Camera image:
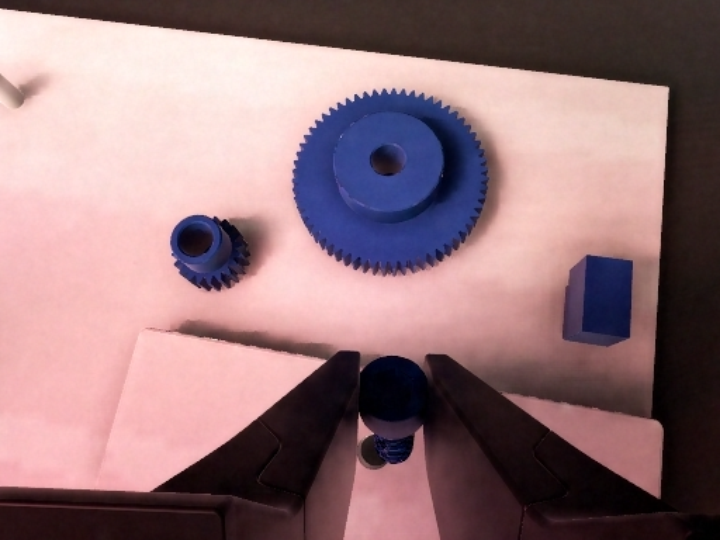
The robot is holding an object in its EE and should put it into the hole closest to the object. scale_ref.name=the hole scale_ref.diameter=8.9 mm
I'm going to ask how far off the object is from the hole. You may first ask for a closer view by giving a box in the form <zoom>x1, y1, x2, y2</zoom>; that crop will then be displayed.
<zoom>330, 360, 490, 520</zoom>
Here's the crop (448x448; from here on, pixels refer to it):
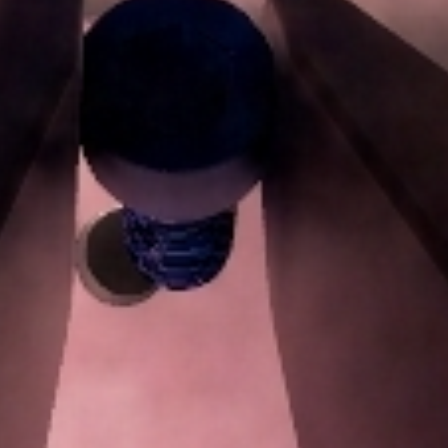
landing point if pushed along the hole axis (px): (182, 227)

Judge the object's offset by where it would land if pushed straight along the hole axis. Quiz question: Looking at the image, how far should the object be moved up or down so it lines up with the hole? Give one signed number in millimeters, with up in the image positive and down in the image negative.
-3 mm

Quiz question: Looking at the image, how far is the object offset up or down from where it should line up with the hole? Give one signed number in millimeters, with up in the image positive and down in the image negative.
+3 mm
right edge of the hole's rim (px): (168, 256)
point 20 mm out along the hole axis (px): (111, 265)
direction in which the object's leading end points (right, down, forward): [0.05, 0.61, 0.79]
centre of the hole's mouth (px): (122, 256)
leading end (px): (178, 237)

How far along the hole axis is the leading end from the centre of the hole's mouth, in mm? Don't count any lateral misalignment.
Hard to tell when looking along the axis: roughly 32 to 50 mm. A look from the side would help.
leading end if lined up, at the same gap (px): (101, 274)

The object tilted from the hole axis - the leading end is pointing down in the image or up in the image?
down

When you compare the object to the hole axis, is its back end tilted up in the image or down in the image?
up
